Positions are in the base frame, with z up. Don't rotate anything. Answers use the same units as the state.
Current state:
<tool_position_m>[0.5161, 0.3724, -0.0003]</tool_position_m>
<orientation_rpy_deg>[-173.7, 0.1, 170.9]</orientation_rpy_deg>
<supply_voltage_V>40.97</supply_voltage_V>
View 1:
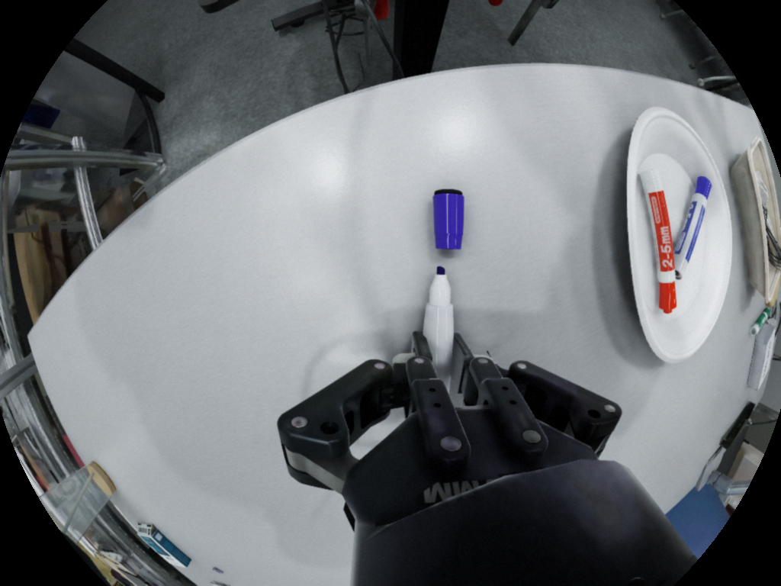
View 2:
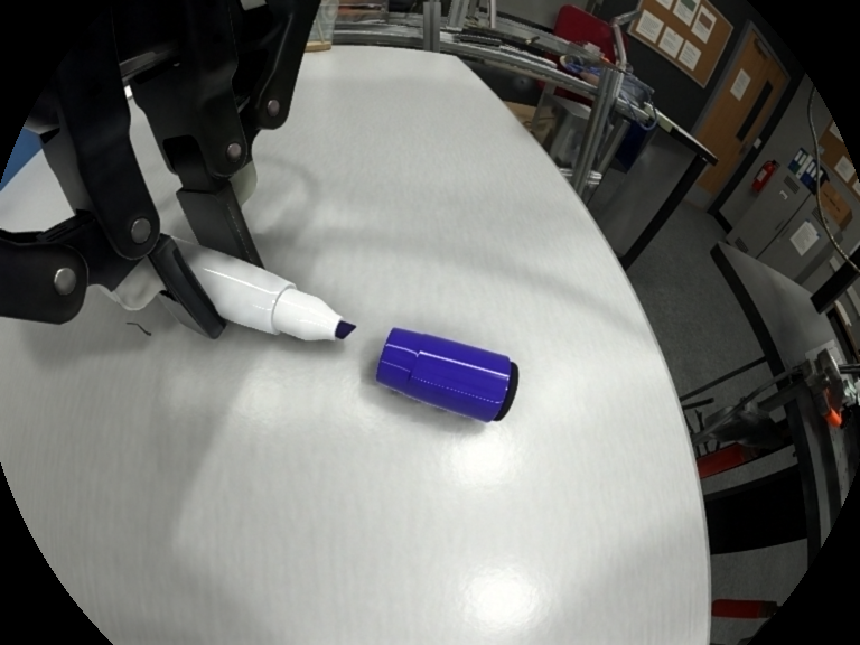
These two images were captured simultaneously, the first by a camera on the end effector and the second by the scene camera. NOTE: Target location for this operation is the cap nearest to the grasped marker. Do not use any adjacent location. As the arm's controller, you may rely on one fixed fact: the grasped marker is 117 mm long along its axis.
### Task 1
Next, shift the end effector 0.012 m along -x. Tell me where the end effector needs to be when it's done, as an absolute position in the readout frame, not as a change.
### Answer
[0.5041, 0.3724, -0.0003]
